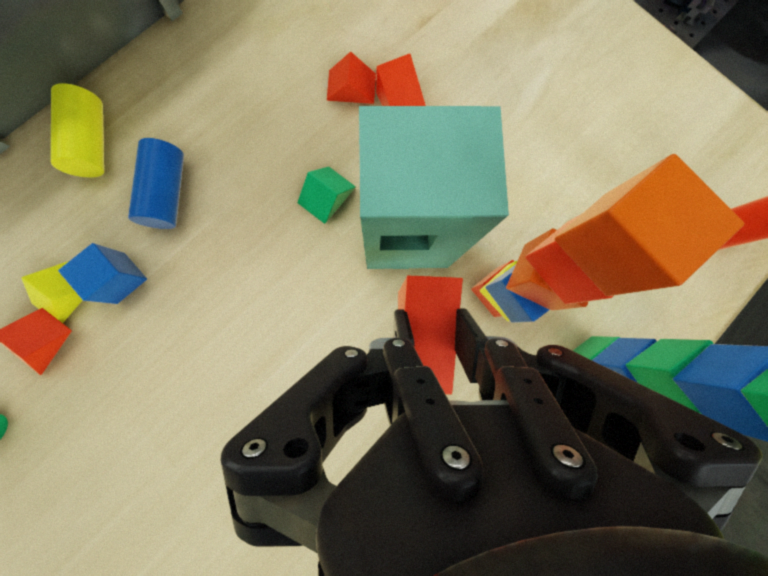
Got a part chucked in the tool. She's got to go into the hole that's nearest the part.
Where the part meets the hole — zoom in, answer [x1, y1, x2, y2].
[320, 190, 560, 430]
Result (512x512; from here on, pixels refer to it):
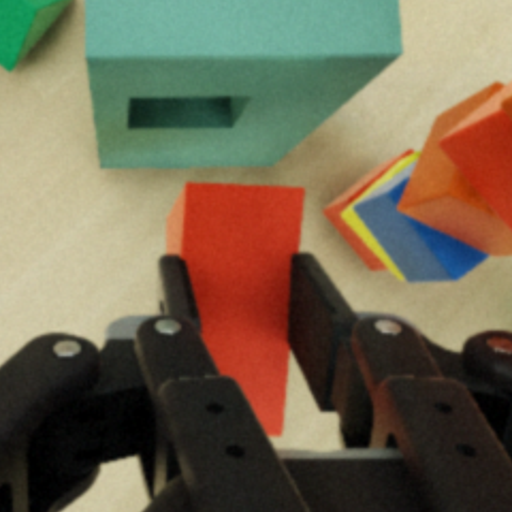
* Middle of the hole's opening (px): (185, 114)
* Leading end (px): (230, 203)
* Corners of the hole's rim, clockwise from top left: (129, 97), (253, 96), (232, 127), (127, 129)
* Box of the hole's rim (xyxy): [127, 96, 253, 129]
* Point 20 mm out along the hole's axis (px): (187, 187)
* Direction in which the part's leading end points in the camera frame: [0.00, -0.95, 0.32]
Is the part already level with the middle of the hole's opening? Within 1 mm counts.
No
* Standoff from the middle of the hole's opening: 25 mm
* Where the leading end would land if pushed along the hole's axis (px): (226, 111)
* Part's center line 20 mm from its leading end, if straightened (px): (233, 281)
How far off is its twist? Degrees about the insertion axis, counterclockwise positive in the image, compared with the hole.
-5.8
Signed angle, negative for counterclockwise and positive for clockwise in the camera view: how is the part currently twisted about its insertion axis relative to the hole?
5.8°
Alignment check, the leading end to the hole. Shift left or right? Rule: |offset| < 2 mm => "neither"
Left
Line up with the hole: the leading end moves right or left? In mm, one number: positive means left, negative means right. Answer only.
11
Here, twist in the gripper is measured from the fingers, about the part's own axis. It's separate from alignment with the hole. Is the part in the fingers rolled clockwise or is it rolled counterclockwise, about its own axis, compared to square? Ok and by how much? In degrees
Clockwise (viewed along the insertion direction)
5.0° clockwise
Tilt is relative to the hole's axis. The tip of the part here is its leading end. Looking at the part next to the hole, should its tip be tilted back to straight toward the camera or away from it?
Its tip should be tilted back toward the camera.
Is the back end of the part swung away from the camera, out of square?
No
